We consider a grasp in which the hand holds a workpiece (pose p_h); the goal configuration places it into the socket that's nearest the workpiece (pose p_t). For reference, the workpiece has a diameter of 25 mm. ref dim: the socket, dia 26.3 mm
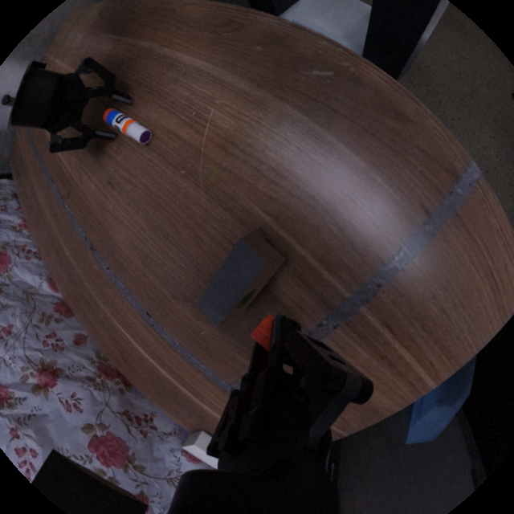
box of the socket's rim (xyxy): [236, 288, 257, 308]

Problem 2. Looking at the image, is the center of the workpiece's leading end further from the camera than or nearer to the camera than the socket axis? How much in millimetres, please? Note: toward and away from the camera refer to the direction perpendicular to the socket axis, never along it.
Unclear from this view: probably between 20.0 mm nearer and 1.0 mm nearer. I'd look again from closer, or from another side.
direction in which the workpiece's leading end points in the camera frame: [-0.74, -0.60, 0.31]
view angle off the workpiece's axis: 84°
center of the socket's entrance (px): (247, 298)
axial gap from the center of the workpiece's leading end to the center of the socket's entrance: 26.5 mm
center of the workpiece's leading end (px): (260, 324)
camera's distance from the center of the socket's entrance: 20.3 cm

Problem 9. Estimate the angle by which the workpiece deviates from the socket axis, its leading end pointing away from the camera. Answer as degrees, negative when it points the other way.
1
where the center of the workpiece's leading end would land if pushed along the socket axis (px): (238, 303)
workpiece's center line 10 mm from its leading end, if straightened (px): (268, 333)
